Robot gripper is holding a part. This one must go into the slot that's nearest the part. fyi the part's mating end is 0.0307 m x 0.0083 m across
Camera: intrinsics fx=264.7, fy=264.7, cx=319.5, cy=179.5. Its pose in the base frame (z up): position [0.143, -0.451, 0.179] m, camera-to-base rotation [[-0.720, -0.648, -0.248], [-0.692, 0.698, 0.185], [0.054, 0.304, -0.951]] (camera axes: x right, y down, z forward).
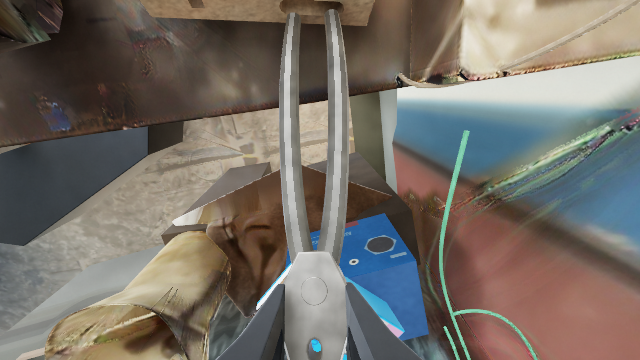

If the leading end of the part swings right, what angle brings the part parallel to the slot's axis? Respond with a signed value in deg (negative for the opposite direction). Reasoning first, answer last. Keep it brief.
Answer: Leading end at (312, 16)
50 mm back along its center line: (313, 111)
If it were straight, that would be at (312, 114)
The difference has a component of 1.0 px right
At about 2.23 px/mm, that's 1.0 / 2.23 = 0.4 mm
Its rear end leans asin(0.4 / 50) = 0° that way
Answer: 0

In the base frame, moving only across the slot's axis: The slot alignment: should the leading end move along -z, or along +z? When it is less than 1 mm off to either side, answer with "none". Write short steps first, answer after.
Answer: Move right ≈ -0.3 mm, along [-0.73, -0.68, 0.03]
Move farther from the camera ≈ -0.1 mm, along [-0.32, 0.31, -0.90]
z: -0.3 × 0.03 + -0.1 × -0.9 = 0.1 mm
Answer: none

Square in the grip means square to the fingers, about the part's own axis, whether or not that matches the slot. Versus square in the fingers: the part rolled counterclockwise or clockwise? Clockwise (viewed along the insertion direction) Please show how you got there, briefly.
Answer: Across its leading end, its midline runs from (286, 18) to (338, 14)
Square in the fingers, that would run from (286, 15) to (338, 16)
So it's rolled about 6° counterclockwise
Answer: Counterclockwise

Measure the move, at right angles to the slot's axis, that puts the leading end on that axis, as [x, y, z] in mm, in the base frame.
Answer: [0.3, 0.2, 0.1]

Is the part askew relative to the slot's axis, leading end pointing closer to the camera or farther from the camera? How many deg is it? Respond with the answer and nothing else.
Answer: Farther, 3°

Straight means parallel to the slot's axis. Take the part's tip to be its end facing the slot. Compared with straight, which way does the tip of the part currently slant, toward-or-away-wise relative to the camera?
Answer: Away from the camera

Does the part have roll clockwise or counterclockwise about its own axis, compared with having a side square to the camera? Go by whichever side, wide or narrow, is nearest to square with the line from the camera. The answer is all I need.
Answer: Counterclockwise

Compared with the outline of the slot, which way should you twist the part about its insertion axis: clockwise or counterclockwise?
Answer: Twist it clockwise.

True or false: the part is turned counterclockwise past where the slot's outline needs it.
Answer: True

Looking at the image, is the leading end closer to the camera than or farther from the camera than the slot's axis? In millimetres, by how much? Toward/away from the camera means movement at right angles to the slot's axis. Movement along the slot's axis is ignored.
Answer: Farther, 0.1 mm

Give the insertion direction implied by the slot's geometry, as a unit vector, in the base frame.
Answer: [0.60, -0.66, -0.45]

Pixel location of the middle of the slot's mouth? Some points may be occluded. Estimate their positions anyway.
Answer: (311, 8)

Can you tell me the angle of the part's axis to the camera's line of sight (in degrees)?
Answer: 46°

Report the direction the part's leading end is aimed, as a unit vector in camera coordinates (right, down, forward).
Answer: [-0.01, -0.98, 0.21]

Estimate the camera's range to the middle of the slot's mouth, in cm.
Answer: 15.3 cm

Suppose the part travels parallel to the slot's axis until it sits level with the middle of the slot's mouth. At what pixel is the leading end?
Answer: (312, 8)
